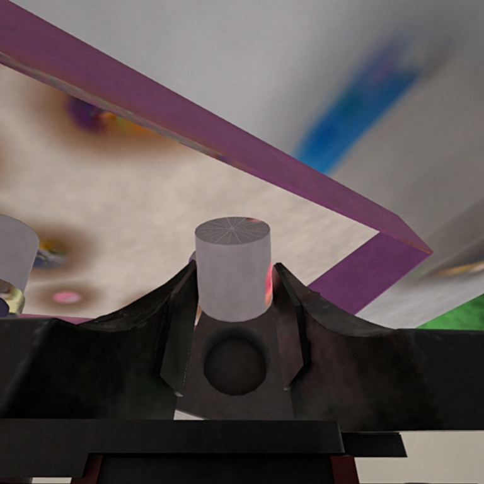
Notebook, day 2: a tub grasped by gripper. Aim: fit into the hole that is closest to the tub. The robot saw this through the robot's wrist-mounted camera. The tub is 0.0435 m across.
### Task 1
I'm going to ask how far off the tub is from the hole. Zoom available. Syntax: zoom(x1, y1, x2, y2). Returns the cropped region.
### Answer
zoom(100, 200, 350, 450)
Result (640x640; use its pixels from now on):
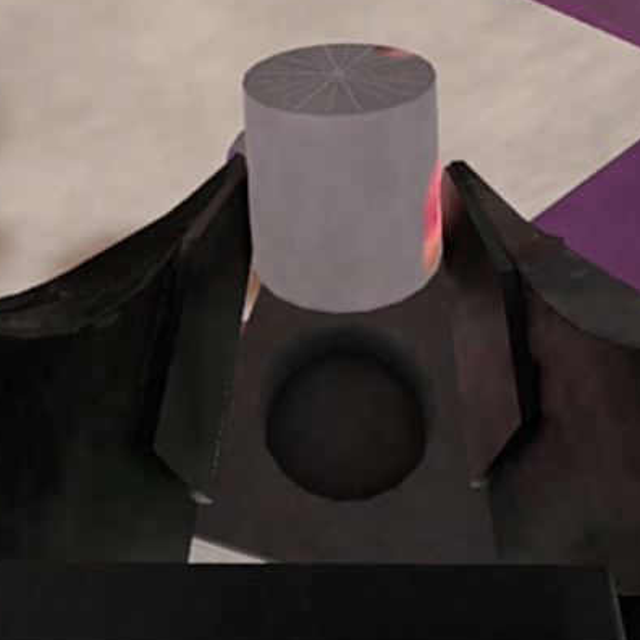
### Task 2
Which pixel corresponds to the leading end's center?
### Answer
(347, 247)
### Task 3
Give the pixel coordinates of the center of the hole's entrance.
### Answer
(348, 399)
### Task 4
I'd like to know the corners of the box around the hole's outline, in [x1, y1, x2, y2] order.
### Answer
[258, 315, 437, 501]
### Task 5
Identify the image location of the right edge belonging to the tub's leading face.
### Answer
(441, 247)
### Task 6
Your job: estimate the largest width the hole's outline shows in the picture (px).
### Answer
187
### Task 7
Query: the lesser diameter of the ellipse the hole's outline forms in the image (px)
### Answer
178
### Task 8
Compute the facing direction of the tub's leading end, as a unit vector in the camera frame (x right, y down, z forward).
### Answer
[0.03, 0.91, 0.41]
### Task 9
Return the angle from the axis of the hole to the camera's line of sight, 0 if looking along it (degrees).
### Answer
18.8
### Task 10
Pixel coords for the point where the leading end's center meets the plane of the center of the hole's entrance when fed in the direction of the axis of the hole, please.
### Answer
(342, 343)
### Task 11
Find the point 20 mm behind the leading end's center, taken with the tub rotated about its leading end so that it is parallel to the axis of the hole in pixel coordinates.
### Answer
(349, 198)
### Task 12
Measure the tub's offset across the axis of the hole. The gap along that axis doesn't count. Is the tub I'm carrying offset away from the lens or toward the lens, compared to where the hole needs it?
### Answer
It's offset away from the lens.
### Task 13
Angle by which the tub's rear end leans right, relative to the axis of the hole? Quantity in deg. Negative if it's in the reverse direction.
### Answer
-5.0
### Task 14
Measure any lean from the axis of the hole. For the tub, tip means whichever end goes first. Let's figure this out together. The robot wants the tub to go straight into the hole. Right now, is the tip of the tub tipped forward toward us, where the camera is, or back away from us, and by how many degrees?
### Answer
Forward toward us, 22.7 degrees.
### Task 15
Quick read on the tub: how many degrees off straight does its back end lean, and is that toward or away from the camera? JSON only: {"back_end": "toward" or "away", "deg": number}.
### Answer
{"back_end": "away", "deg": 22.7}
